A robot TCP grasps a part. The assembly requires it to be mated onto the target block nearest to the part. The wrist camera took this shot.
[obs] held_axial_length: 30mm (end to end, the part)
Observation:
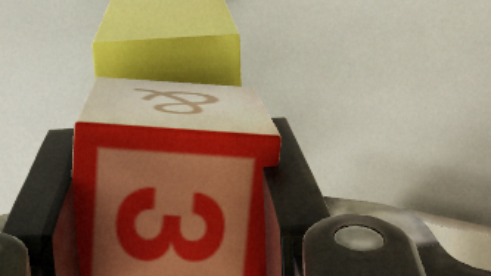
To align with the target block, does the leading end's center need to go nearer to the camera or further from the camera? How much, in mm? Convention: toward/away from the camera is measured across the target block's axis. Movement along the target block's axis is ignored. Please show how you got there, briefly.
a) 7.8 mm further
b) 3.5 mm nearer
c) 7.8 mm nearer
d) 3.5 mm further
Leading end at [169, 157], target block at [169, 108]
Gap along the axis ≈ 6.1 mm
Pushed straight on, it lands at [169, 145]
Its miss has a component of 36.7 px further from the camera
Scale that way ≈ 4.7 px/mm
Offset = 36.7 / 4.7 = 7.8 mm
Final answer: c
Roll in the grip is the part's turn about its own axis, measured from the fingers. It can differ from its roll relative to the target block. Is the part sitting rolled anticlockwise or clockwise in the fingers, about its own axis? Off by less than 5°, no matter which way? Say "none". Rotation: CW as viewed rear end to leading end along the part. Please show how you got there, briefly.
Across its leading end, its midline runs from [91, 152] to [248, 163]
Square in the fingers, that would run from [91, 162] to [248, 153]
So it's rolled about 8° clockwise
Final answer: clockwise
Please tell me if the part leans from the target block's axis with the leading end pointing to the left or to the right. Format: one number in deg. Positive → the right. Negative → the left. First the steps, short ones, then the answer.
Leading end at [169, 157]
30 mm back along its center line: [170, 225]
If it were straight, that would be at [170, 241]
The difference has a component of 0.5 px to the right
At about 6.75 px/mm, that's 0.5 / 6.75 = 0.1 mm
Its rear end leans asin(0.1 / 30) = 0° that way
Final answer: 0
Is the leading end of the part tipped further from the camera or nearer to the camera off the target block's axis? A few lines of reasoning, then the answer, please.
If it were straight, the part would be seen about 24° from end-on
It's seen about 19° from end-on
Its rear end leans 24 - 19 = 5° nearer to the camera, so its leading end points further from the camera
Final answer: further
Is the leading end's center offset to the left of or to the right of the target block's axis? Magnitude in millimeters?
0.1 mm left
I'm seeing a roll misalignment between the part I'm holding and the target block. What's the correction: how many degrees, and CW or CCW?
7° CCW
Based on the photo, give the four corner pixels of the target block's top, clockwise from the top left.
[90, 41], [241, 32], [245, 171], [103, 178]
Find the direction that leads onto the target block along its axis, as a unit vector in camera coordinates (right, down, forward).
[0.03, -0.28, 0.96]
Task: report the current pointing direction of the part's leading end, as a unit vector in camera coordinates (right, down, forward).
[0.03, -0.19, 0.98]
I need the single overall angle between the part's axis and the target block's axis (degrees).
5
